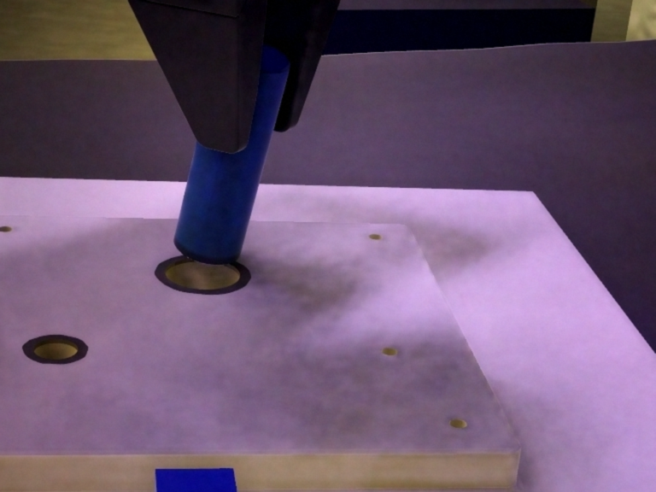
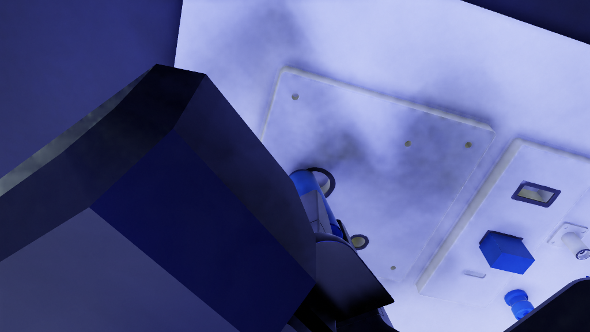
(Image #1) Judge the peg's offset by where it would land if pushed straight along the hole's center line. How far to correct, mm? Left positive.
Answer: 0.6 mm
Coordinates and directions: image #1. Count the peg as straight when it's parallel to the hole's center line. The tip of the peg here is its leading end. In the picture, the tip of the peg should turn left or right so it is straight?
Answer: right
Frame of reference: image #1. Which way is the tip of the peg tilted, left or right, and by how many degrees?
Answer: Left, 9 degrees
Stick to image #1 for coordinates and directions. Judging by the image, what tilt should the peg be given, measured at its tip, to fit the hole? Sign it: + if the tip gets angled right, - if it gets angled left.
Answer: 9°
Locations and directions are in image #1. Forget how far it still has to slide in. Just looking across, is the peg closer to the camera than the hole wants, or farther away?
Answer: farther away
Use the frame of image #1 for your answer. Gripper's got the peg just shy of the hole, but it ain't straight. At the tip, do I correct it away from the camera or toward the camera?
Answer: Toward
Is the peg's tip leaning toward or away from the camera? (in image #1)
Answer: It's leaning away from the camera.
